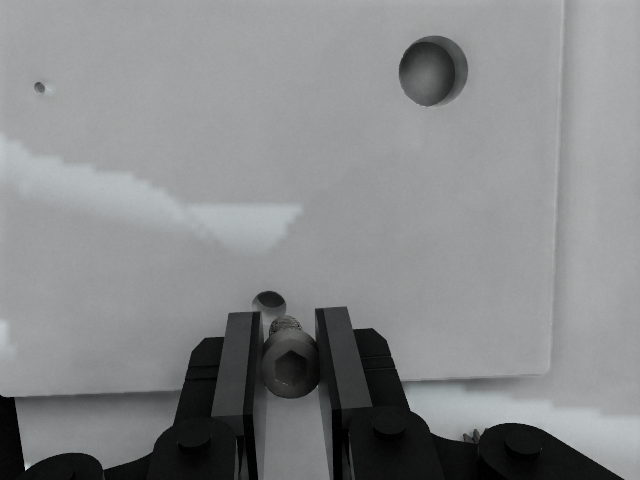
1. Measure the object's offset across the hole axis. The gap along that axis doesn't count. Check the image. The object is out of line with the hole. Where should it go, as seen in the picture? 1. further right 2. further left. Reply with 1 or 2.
2
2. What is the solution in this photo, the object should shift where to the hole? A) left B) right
A
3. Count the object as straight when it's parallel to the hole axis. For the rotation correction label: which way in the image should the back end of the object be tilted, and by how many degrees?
Left, 4°
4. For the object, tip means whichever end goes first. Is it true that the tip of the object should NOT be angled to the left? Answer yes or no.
yes
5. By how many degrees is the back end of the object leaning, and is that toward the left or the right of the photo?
4°, toward the right.
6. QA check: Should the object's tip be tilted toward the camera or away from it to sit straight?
The tip should be tilted 6° toward the camera.
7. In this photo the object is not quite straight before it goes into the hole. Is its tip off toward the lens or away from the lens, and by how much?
Away from the lens, 6°
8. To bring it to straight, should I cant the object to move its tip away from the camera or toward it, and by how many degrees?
Tip toward the camera, 6°
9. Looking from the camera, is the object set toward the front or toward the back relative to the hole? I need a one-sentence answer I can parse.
It is set toward the back.
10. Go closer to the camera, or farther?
Closer.
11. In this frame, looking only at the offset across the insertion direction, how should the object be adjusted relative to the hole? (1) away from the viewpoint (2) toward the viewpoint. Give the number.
2
